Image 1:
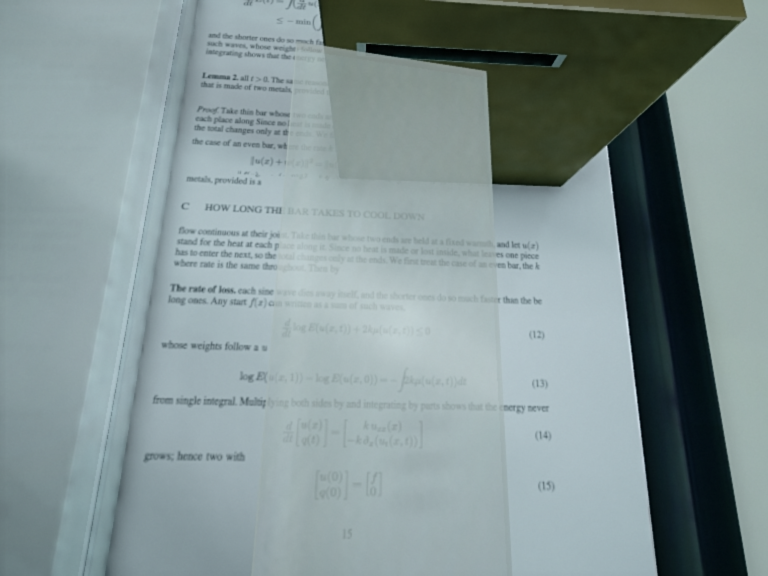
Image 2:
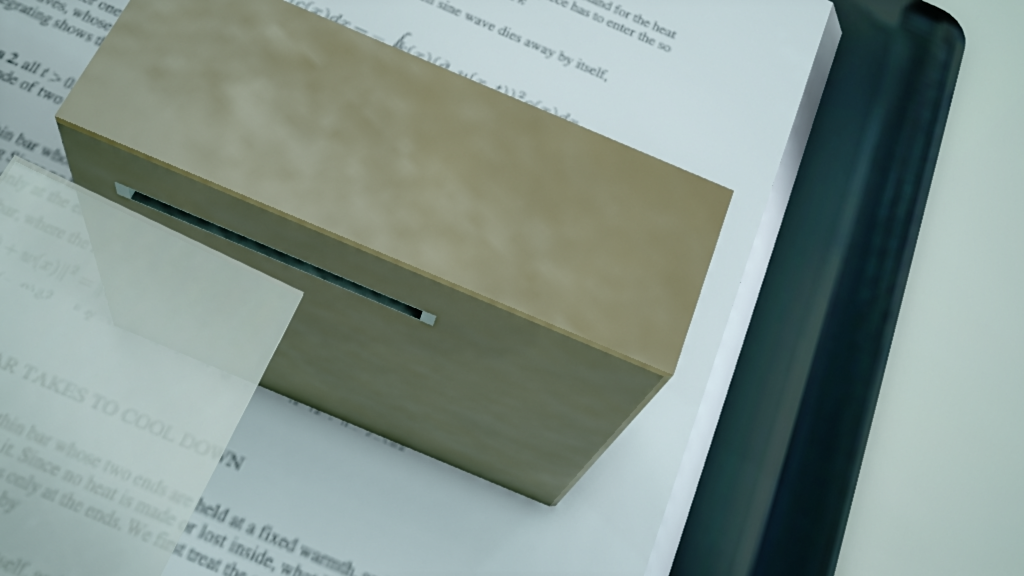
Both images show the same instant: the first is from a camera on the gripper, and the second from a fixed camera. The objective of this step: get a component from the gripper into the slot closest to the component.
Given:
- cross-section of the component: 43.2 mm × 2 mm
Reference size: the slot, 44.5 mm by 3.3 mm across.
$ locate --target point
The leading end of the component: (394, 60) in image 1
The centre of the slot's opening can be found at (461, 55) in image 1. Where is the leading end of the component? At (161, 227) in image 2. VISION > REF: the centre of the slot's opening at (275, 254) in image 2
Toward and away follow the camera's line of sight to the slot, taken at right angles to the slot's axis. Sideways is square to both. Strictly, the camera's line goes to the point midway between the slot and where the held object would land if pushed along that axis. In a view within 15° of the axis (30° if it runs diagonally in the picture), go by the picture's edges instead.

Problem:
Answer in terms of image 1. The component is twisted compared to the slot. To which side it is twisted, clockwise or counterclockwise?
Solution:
Clockwise
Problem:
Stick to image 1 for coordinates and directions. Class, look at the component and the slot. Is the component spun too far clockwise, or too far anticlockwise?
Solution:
clockwise
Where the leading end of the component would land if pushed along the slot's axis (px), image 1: (394, 48)
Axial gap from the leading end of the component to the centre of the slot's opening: 3 mm
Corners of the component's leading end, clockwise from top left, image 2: (14, 155), (303, 292), (301, 297), (15, 161)
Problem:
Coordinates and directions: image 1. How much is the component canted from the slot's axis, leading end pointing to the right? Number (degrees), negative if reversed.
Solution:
0.3
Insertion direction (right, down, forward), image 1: [0.01, -0.98, 0.21]
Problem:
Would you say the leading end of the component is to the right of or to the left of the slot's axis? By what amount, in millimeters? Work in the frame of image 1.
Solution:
Left, 15 mm
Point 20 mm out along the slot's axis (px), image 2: (212, 376)
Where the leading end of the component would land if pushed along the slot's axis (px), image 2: (172, 208)
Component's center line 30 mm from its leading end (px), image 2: (50, 415)
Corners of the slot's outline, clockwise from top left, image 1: (365, 43), (558, 55), (551, 66), (365, 55)
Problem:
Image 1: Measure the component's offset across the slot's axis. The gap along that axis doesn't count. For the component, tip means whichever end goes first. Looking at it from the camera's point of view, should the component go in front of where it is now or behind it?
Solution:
behind
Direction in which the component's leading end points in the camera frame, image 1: [0.02, -0.98, 0.22]
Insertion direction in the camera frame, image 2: [0.34, -0.83, 0.44]
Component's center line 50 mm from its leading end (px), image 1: (391, 274)
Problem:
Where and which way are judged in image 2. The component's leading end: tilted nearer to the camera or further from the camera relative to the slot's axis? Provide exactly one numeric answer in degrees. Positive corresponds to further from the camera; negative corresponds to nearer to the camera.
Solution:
0.3
